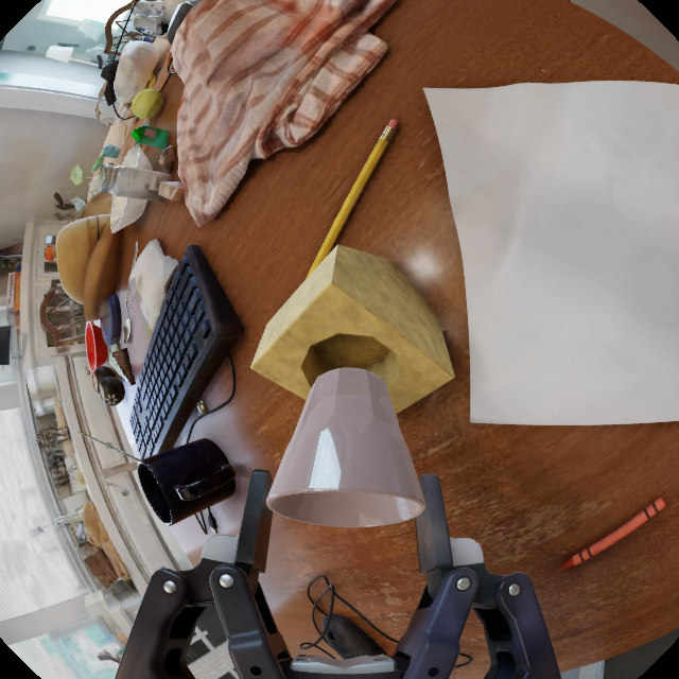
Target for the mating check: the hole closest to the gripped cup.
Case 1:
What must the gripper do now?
Swing the gripped cup's back end 5 deg closer to the camera, pivoting on its leading end. Move the gripped cup 2.0 mm closer to the camera. Then push it straight in.
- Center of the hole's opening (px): [350, 371]
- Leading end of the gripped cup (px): [349, 390]
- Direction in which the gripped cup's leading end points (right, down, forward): [0.04, -0.70, 0.71]
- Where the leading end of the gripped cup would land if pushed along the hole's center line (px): [350, 374]
